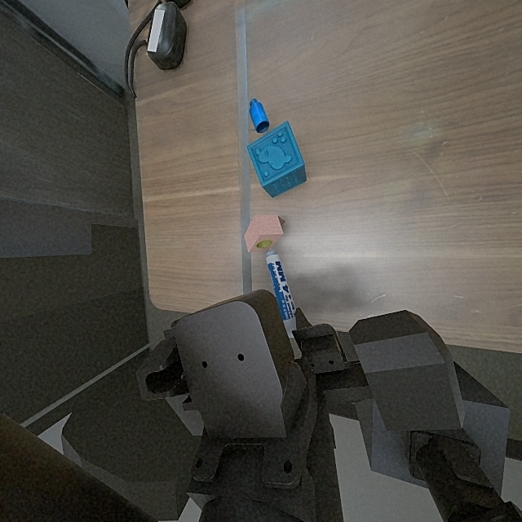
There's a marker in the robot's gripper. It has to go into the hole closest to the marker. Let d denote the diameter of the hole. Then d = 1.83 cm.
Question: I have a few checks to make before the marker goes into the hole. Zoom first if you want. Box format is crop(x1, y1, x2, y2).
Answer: crop(220, 230, 320, 330)
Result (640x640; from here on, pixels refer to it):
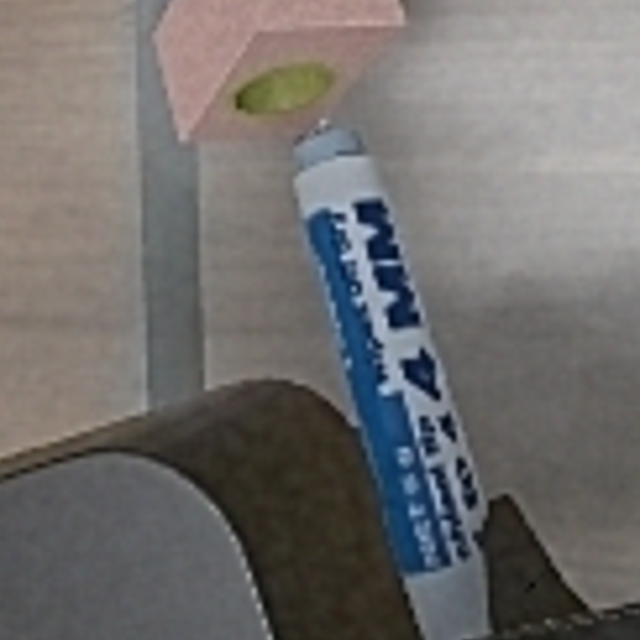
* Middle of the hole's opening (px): x=281, y=91
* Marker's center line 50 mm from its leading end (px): x=394, y=371
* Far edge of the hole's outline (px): x=287, y=109
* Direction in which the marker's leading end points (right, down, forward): [-0.25, -0.92, 0.31]
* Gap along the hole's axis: 4.3 mm
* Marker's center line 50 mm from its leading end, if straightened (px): x=394, y=371
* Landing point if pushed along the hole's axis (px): x=316, y=107
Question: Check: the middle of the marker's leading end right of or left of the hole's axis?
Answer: Right
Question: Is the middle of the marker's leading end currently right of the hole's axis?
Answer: Yes
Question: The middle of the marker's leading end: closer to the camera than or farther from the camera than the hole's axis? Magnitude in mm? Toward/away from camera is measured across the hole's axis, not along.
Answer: Can't tell exactly from this view: probably between 9.0 mm farther and 19.0 mm farther. A closer look or another angle would help.
